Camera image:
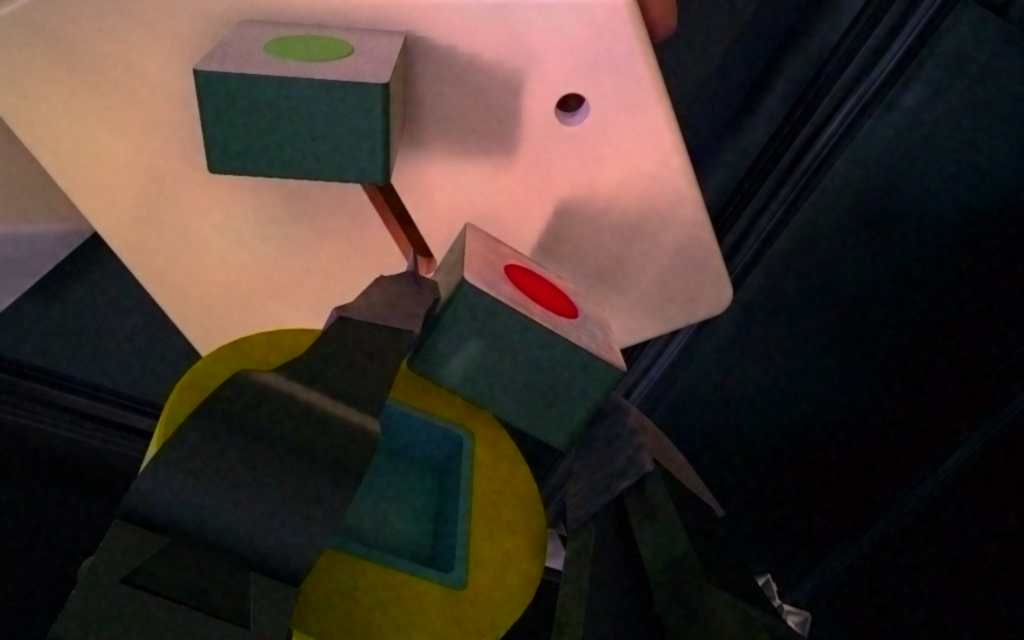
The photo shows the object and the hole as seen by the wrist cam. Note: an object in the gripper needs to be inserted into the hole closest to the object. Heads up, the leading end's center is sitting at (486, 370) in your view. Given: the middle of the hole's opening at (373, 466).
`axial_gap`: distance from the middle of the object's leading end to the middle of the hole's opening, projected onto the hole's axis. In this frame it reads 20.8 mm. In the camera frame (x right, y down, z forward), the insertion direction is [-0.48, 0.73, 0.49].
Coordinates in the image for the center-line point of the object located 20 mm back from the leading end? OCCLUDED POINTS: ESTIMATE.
(538, 296)

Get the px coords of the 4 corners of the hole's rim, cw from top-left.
(302, 371), (463, 434), (454, 576), (254, 508)

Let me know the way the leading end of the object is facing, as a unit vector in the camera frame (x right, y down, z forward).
[-0.54, 0.78, 0.32]

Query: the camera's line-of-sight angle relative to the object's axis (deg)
67°

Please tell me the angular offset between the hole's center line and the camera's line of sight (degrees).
46°

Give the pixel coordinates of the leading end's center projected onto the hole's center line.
(415, 397)

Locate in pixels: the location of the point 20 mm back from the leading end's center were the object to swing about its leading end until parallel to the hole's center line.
(532, 301)

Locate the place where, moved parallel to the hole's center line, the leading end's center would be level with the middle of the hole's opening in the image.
(444, 433)

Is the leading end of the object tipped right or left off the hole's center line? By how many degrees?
left, 1°

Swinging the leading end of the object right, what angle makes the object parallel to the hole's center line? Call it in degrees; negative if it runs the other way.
+1

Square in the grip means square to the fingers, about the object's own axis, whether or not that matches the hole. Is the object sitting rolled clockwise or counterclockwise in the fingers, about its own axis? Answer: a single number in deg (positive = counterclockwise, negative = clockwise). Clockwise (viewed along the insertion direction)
-2

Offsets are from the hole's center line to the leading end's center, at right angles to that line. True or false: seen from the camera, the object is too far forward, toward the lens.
False

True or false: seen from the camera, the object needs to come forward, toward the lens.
True

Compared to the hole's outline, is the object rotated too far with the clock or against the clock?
with

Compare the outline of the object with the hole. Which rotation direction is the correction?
Counterclockwise

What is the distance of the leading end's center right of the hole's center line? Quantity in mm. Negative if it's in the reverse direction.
+9

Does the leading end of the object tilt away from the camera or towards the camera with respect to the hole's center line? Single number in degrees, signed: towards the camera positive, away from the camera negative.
+11

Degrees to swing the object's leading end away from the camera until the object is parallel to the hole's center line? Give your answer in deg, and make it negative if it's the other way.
+11

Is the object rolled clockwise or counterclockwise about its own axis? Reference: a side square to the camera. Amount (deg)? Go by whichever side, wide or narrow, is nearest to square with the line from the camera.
counterclockwise, 16°
